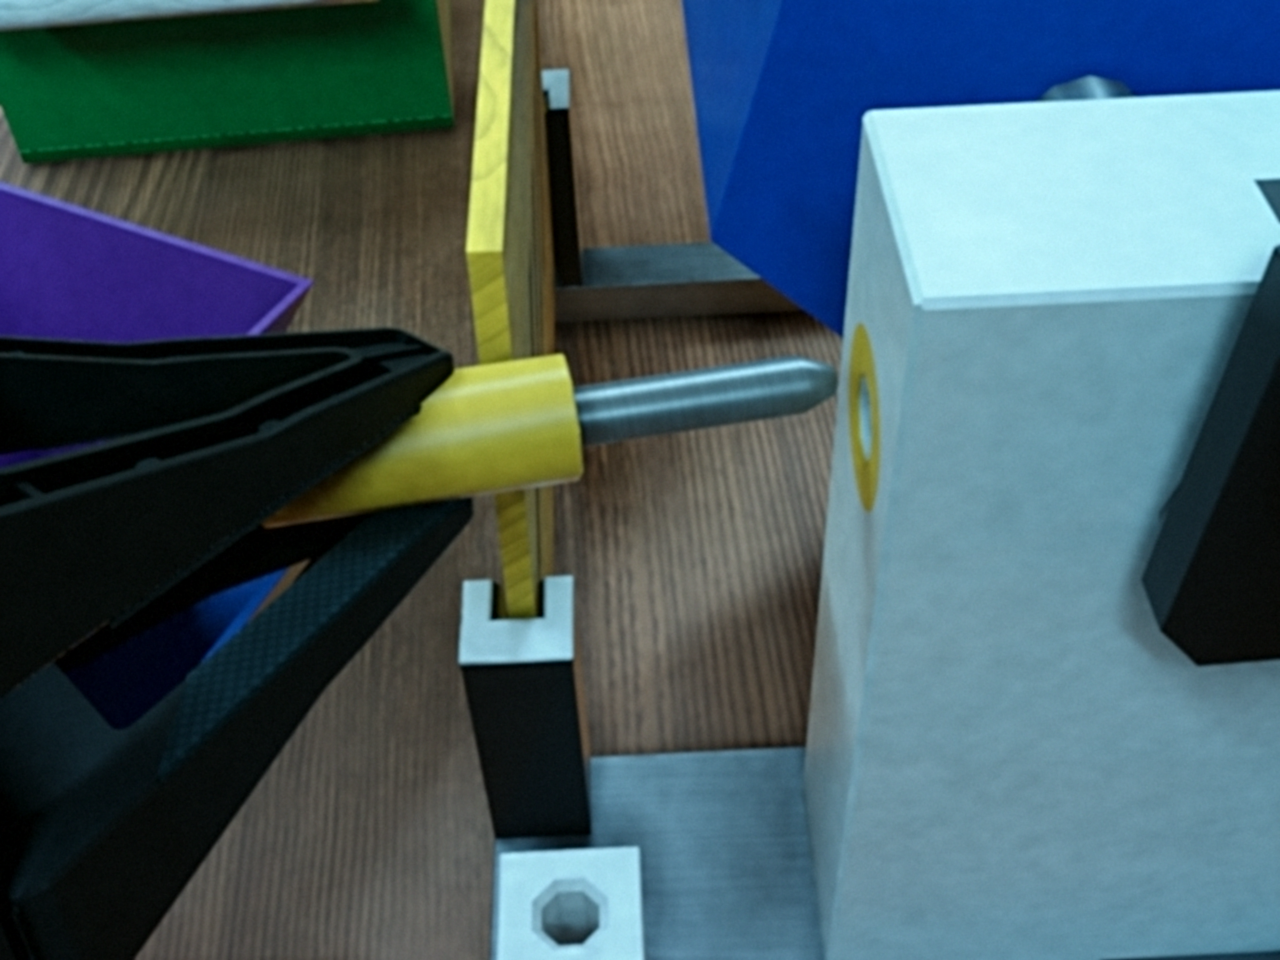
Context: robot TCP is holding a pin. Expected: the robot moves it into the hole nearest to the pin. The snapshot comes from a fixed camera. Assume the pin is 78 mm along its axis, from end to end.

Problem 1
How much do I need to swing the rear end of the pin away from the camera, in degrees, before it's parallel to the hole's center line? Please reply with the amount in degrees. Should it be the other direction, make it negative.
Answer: 7
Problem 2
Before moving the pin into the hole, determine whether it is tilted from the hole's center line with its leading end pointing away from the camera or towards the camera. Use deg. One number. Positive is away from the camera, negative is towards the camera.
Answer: 7
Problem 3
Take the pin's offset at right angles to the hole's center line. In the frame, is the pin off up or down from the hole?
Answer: up
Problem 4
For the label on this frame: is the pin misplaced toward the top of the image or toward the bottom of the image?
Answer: Top
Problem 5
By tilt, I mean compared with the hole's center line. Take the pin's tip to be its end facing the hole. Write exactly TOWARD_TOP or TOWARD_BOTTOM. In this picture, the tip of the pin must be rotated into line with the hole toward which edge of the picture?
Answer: TOWARD_BOTTOM
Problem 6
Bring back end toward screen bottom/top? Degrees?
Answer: Toward screen top, 5°
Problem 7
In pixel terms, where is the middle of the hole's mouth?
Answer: x=863, y=417
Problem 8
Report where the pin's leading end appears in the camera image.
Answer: x=834, y=379
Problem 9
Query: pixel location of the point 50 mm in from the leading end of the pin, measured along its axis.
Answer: x=468, y=433
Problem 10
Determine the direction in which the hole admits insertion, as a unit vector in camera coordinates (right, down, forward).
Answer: [1.00, -0.05, 0.01]
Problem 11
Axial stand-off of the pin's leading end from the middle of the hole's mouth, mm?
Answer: 3.8 mm
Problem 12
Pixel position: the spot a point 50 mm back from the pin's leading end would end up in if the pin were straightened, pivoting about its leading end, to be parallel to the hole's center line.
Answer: x=467, y=398
